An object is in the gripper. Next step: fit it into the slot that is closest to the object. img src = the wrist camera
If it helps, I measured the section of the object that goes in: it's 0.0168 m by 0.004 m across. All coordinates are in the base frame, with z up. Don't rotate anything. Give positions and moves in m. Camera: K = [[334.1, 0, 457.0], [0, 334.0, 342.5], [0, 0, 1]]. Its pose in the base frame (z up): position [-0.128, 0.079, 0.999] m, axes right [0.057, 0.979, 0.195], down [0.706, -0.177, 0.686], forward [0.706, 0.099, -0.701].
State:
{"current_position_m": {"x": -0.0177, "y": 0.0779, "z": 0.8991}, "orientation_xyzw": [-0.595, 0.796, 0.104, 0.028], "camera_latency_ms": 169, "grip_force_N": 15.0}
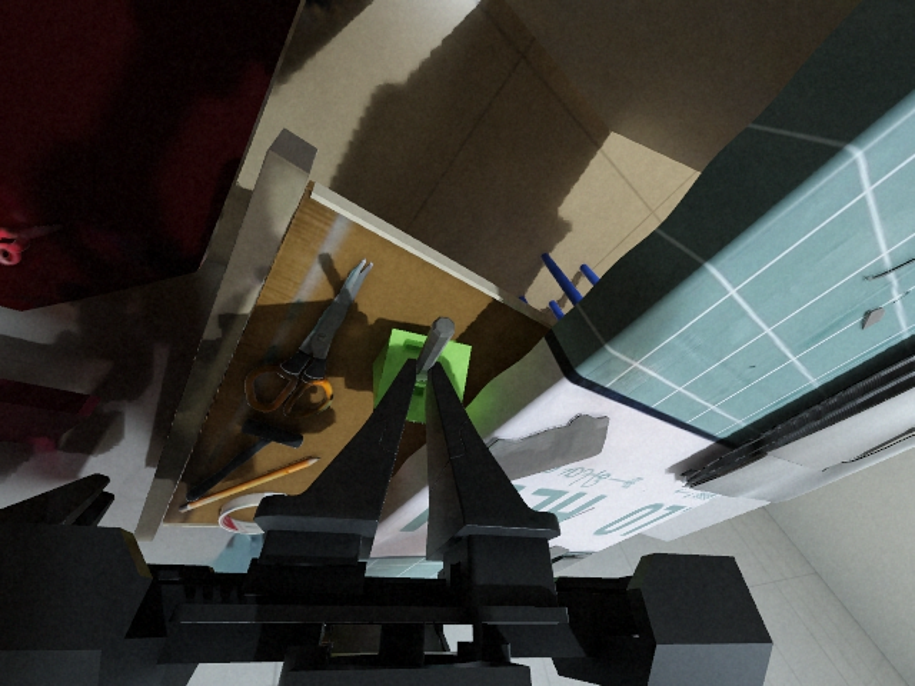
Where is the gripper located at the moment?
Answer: {"x": -0.0177, "y": 0.0779, "z": 0.8991}
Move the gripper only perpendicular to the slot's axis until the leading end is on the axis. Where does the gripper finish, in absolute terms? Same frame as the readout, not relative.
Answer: {"x": -0.0174, "y": 0.0777, "z": 0.8995}
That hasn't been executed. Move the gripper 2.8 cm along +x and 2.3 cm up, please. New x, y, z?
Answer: {"x": 0.0103, "y": 0.0779, "z": 0.9221}
